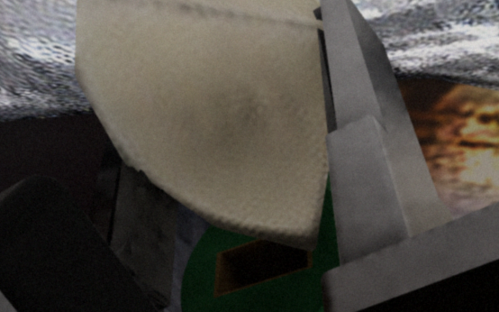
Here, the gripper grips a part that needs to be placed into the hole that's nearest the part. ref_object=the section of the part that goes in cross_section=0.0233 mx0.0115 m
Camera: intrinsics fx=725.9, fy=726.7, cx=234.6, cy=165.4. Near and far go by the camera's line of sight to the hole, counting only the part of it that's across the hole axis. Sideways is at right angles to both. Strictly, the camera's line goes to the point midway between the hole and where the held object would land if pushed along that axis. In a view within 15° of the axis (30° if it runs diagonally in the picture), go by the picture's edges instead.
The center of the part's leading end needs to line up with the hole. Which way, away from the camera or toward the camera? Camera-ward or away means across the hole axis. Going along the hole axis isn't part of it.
Away
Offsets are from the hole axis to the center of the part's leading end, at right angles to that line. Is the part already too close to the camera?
Yes
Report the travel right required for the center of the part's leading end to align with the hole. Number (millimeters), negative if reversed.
-12
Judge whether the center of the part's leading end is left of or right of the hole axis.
Right
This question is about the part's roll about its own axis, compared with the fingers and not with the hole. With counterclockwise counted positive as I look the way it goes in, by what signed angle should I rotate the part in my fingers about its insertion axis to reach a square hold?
-11°
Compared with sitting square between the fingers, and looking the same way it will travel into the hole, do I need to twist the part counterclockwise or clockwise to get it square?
clockwise
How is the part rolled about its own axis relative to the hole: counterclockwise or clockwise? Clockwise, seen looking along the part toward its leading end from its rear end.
Counterclockwise
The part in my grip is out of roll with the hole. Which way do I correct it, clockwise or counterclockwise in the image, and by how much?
Clockwise, by 12°.
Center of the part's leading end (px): (308, 232)
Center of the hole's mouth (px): (261, 259)
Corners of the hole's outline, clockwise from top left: (220, 253), (306, 224), (307, 266), (217, 295)
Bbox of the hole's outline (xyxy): [217, 224, 307, 295]
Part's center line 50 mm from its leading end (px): (185, 83)
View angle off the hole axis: 47°
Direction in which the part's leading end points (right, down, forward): [0.52, 0.61, 0.60]
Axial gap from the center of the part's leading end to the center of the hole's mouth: 4 mm
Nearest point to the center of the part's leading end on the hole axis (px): (253, 250)
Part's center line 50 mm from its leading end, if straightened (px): (184, 82)
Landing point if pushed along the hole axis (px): (316, 242)
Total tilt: 0°
